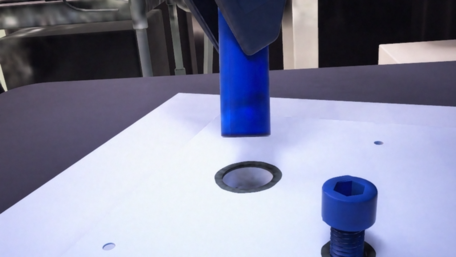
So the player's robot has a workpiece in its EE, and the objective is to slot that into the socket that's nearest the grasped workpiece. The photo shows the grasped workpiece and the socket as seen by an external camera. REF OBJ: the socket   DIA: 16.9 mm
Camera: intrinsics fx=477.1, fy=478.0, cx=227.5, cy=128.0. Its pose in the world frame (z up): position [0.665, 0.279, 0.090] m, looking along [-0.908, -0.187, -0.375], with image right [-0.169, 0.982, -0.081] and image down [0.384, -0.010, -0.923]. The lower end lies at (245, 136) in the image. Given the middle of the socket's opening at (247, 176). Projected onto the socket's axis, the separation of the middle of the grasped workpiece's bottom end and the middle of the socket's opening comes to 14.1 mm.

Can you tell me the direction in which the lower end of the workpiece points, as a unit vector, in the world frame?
[0.39, 0.02, -0.92]

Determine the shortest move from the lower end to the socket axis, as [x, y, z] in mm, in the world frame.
[0.0, -0.4, 0.0]

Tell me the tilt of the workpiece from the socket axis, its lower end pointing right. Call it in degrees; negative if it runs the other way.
-2.8

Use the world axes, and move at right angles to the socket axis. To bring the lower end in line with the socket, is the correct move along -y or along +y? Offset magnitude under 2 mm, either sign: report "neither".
neither

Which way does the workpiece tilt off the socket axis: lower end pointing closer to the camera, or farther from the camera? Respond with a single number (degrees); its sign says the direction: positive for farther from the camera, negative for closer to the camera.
-22.8

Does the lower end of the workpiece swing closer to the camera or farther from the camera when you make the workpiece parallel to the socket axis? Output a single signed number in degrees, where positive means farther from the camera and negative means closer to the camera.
22.8
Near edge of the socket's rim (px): (248, 188)
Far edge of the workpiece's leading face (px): (245, 136)
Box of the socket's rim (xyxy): [222, 164, 273, 188]
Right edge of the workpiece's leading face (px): (270, 136)
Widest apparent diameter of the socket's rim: 51 px
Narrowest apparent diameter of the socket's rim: 24 px
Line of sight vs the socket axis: 62.1°
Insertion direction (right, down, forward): [0.08, 0.92, 0.38]
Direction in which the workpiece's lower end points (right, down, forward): [0.02, 1.00, -0.01]
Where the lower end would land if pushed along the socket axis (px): (248, 176)
